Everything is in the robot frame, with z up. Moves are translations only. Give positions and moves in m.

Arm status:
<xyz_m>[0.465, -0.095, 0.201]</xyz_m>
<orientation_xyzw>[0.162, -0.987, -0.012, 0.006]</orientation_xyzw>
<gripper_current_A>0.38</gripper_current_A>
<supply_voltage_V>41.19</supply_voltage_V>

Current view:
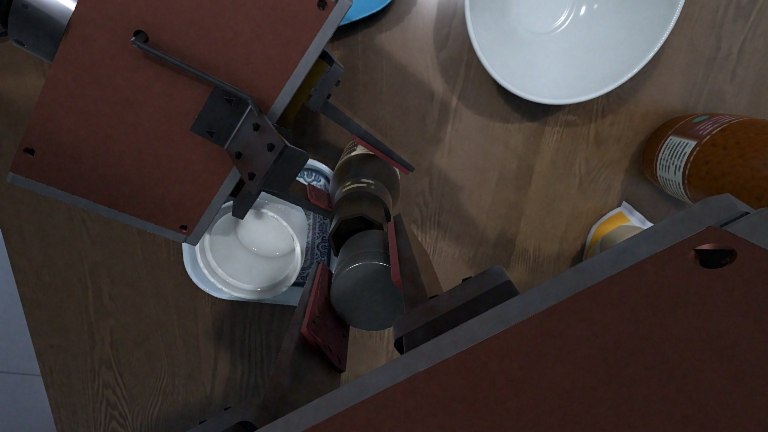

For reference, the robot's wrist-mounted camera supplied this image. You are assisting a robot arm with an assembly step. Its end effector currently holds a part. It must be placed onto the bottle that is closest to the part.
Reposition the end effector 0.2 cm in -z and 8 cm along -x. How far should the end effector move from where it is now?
[-0.080, 0.000, -0.002]
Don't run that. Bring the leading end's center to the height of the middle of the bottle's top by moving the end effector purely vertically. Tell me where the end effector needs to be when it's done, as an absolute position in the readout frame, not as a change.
[0.465, -0.095, 0.195]
